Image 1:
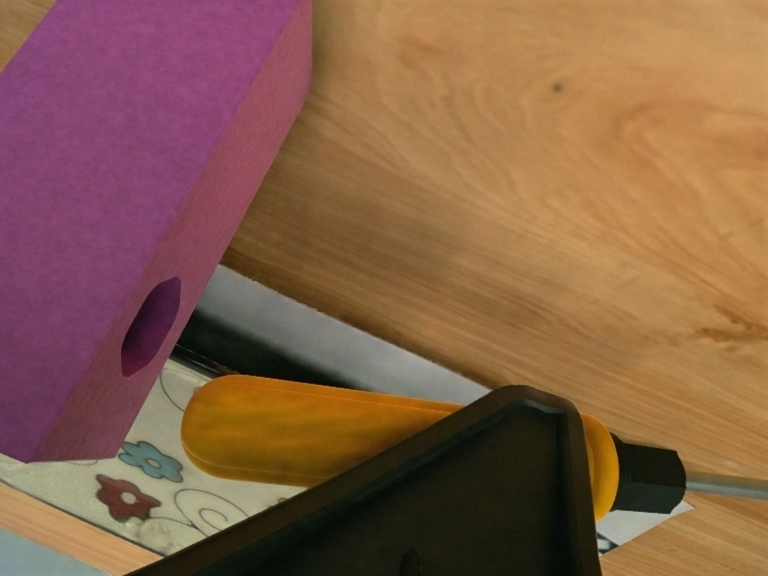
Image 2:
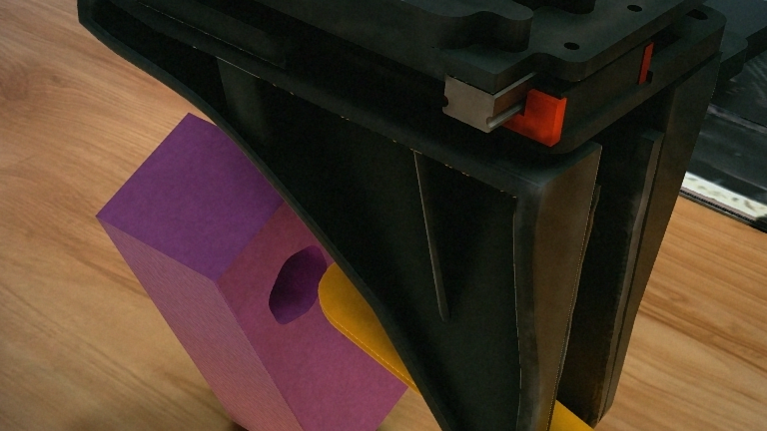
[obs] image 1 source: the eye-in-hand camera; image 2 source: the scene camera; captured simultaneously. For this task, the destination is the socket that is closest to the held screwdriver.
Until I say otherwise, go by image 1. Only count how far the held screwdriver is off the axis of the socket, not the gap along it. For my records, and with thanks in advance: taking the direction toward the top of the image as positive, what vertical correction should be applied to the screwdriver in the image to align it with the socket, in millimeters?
+12.0 mm
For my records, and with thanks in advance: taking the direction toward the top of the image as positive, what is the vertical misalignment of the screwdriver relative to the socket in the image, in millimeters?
-12.0 mm
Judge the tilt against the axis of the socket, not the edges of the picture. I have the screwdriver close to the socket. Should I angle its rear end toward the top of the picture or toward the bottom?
Bottom
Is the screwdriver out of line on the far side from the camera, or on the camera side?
On the camera side, 1.7 mm.
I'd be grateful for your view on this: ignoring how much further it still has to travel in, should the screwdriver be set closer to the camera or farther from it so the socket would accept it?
farther
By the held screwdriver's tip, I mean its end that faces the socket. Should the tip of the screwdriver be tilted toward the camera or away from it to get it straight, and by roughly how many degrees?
Away from the camera, 5.7°
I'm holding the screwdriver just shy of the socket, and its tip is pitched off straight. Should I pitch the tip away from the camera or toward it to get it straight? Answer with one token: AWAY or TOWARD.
AWAY
